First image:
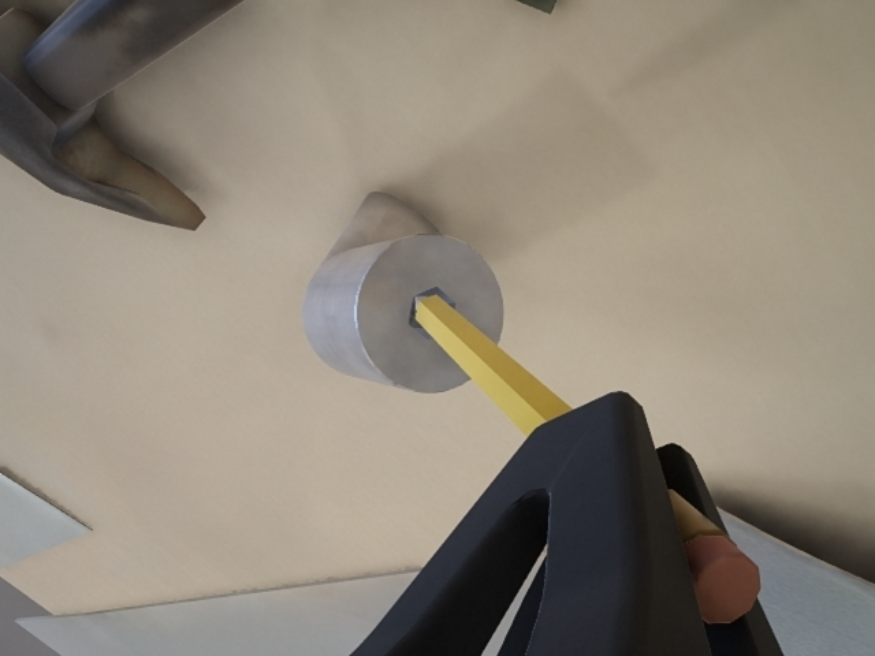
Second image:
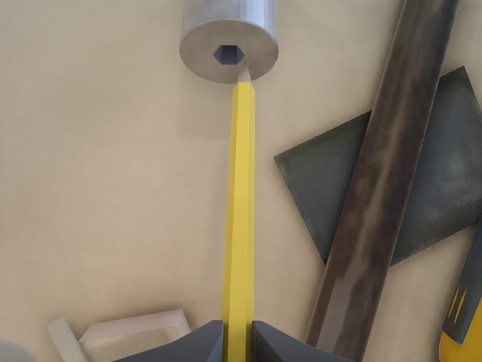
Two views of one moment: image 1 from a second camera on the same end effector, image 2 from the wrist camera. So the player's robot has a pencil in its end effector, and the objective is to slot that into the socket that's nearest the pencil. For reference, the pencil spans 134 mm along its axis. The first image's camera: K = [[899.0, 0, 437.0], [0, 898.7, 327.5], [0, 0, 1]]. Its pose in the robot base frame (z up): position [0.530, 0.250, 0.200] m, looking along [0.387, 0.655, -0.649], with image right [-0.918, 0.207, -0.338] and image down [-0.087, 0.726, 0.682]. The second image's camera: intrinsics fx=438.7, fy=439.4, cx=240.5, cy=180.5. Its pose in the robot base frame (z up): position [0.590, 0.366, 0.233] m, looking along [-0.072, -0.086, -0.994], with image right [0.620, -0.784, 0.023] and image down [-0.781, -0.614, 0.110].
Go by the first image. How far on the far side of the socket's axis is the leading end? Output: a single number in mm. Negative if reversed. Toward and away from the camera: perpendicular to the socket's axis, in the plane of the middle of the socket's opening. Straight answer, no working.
-4.9

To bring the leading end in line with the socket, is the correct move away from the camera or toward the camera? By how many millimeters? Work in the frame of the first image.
away, 4.9 mm

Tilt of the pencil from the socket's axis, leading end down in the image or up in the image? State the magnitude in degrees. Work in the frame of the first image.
up, 12°

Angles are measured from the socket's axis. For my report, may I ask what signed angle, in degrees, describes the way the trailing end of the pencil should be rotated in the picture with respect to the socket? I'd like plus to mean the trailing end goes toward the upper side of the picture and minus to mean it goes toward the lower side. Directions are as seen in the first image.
+12°

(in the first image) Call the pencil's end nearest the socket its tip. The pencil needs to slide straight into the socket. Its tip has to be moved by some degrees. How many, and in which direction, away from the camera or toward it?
9 degrees, toward the camera.

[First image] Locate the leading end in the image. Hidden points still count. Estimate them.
(417, 297)

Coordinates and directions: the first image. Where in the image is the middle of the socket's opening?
(432, 313)

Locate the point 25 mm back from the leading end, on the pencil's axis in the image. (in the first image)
(441, 321)

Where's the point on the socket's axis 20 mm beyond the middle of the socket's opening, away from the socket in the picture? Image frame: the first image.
(466, 313)

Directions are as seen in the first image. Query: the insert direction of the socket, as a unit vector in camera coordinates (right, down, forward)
[-0.37, -0.02, 0.93]

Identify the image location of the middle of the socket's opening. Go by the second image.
(228, 55)

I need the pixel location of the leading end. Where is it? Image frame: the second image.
(244, 61)

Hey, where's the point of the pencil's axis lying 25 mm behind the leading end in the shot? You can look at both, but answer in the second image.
(243, 107)

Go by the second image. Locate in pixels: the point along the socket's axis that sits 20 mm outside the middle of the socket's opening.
(227, 100)

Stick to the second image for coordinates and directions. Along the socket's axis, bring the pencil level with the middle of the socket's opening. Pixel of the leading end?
(244, 55)

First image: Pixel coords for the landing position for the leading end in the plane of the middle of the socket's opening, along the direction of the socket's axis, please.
(412, 298)
